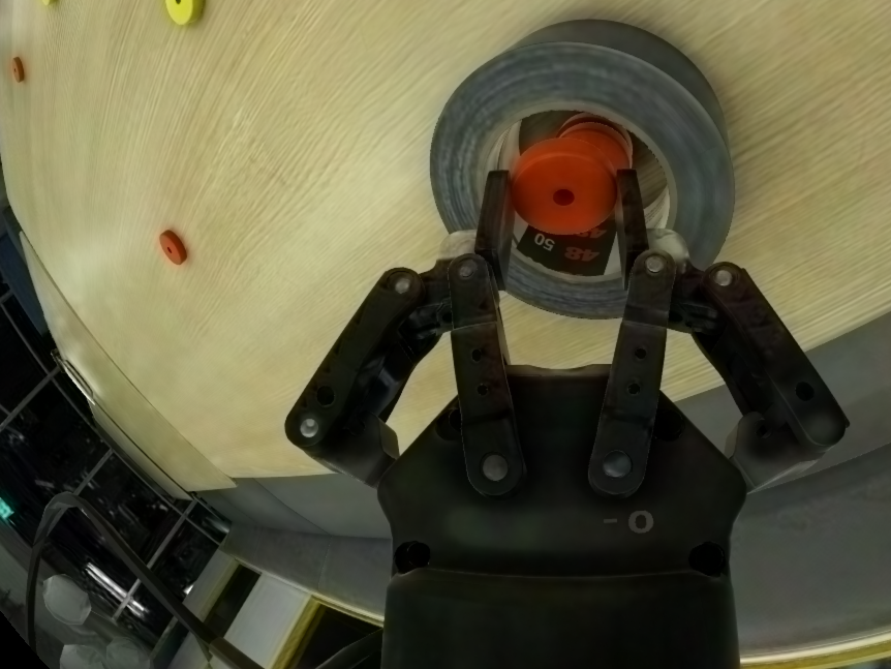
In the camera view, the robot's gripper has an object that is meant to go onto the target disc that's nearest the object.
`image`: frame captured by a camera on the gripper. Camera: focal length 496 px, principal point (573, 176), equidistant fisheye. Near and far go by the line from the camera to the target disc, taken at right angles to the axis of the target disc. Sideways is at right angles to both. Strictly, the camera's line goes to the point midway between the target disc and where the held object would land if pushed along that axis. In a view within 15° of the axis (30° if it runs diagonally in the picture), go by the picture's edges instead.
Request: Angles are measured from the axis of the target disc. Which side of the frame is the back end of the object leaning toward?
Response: Right

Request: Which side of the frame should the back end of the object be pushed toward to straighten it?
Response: Left

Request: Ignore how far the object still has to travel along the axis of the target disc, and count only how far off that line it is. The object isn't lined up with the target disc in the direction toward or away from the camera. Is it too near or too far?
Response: Too near

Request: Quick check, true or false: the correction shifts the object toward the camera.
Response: False

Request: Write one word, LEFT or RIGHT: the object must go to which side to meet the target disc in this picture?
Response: RIGHT

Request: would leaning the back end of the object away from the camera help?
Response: no

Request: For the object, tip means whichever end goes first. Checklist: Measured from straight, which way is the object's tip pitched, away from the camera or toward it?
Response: The tip is pitched 4.0° toward the camera.

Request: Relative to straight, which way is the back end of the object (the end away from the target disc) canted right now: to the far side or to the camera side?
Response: Far side
